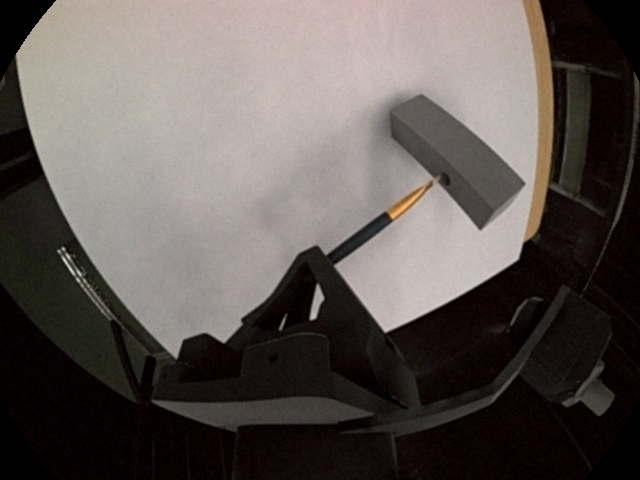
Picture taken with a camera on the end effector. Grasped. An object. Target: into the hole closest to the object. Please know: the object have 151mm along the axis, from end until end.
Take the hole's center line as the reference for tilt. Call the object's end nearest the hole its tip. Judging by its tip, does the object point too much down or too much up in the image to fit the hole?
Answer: up
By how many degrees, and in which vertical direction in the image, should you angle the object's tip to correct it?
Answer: 4° down
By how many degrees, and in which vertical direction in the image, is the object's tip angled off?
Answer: 4° up
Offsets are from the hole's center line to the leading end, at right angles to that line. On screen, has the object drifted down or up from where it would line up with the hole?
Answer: Up
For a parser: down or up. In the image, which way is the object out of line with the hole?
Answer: up
